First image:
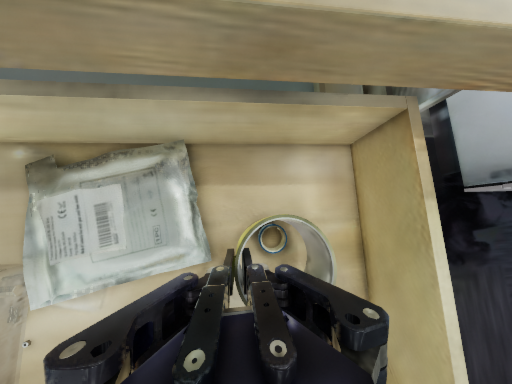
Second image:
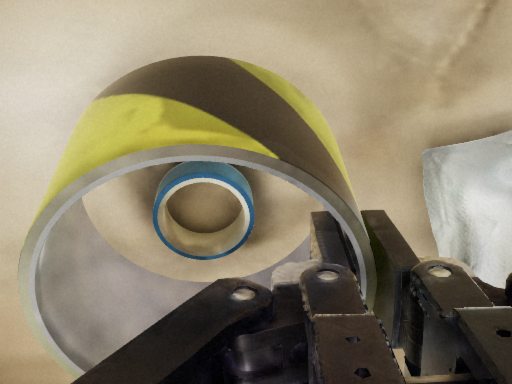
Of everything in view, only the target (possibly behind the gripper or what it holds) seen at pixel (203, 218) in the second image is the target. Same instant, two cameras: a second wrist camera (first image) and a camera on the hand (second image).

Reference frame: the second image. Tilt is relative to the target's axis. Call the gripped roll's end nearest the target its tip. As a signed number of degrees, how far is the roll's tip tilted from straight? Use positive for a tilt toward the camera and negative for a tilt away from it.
+4°

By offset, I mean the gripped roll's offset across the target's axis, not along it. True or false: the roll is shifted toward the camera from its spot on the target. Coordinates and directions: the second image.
True
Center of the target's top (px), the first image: [273, 238]
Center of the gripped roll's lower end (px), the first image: [273, 254]
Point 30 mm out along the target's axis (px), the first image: [279, 243]
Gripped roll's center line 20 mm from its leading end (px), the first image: [277, 258]
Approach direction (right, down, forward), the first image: [-0.10, 0.12, 0.99]
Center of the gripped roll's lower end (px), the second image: [205, 186]
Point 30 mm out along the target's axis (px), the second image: [201, 271]
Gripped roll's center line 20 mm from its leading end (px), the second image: [203, 223]
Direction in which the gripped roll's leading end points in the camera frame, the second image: [-0.05, -0.53, 0.84]
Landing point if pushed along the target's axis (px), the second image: [205, 176]
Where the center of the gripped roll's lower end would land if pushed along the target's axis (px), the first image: [272, 252]

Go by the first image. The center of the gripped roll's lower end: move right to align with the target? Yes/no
Yes

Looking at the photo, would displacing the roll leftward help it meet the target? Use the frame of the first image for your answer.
No
